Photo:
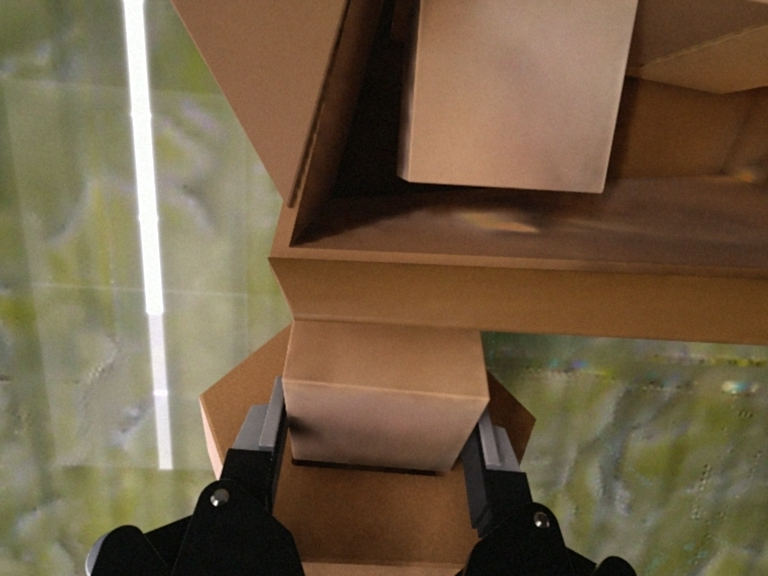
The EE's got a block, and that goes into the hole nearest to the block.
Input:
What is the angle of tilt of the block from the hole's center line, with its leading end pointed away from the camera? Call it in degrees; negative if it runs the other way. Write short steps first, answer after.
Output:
If it were straight, the block would be seen about 42° from end-on
It's seen about 27° from end-on
Its back end leans 42 - 27 = 15° towards the camera, so its leading end points away from the camera
Final answer: 15
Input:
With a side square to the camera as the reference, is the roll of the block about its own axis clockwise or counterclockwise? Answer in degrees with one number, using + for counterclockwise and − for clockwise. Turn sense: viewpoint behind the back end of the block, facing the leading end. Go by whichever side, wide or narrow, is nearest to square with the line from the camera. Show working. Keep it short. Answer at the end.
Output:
Across its leading end, its midline runs from [303, 388] to [444, 398]
Square to the camera, that would run from [305, 378] to [444, 407]
So it's rolled about 9° counterclockwise
Final answer: 9
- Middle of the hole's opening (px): [372, 406]
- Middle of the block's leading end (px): [374, 393]
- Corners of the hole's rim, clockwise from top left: [310, 351], [434, 361], [451, 477], [290, 467]
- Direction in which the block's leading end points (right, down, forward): [-0.11, 0.63, 0.77]
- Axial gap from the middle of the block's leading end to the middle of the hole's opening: 8.5 mm
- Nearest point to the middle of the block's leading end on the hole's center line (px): [374, 392]
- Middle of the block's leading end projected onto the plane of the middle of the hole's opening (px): [372, 407]
